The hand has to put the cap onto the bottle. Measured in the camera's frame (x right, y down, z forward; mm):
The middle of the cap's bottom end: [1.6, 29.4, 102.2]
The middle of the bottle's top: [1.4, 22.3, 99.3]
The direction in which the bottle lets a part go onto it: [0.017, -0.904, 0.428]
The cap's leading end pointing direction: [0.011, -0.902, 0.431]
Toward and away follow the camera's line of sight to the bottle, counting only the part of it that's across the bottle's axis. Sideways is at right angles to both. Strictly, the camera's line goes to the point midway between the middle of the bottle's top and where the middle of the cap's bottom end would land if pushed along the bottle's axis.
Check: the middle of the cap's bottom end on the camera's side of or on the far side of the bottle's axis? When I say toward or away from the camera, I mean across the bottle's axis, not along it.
Far side

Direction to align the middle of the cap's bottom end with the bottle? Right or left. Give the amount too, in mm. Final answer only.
0 mm

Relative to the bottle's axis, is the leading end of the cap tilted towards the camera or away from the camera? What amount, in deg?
0°
